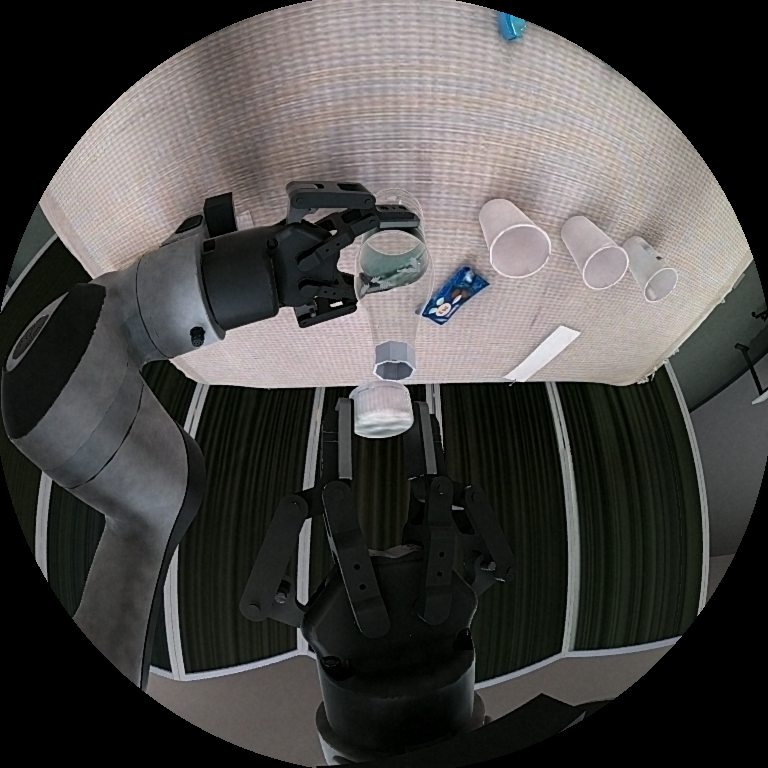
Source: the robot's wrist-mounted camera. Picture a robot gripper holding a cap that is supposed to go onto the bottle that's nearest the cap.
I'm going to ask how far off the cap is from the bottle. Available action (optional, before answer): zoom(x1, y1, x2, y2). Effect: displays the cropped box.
zoom(300, 300, 450, 450)
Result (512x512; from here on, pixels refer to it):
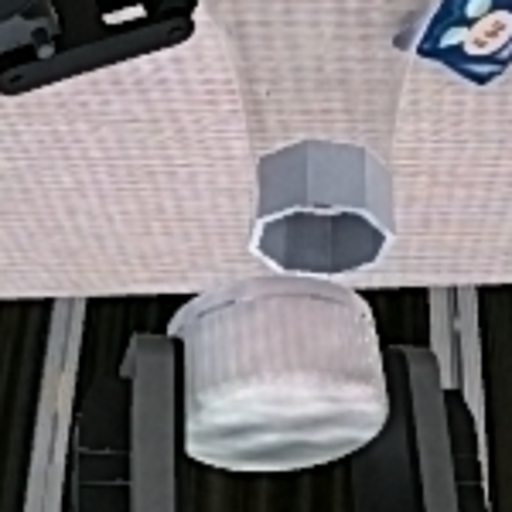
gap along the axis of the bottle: 23.6 mm
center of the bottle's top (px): (320, 243)
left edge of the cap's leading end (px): (167, 340)
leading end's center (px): (270, 332)
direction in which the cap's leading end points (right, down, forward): [-0.10, -0.83, 0.54]
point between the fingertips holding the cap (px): (274, 403)
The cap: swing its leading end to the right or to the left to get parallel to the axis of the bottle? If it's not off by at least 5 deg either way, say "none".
right
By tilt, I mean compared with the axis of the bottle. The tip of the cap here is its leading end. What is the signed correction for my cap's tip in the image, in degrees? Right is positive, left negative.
7°
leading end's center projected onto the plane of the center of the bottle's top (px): (274, 202)
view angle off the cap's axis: 60 deg
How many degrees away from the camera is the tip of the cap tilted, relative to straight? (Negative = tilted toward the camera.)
5°
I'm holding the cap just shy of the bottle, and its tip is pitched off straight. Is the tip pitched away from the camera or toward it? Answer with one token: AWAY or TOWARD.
AWAY
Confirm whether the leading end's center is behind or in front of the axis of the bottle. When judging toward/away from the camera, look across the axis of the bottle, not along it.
in front
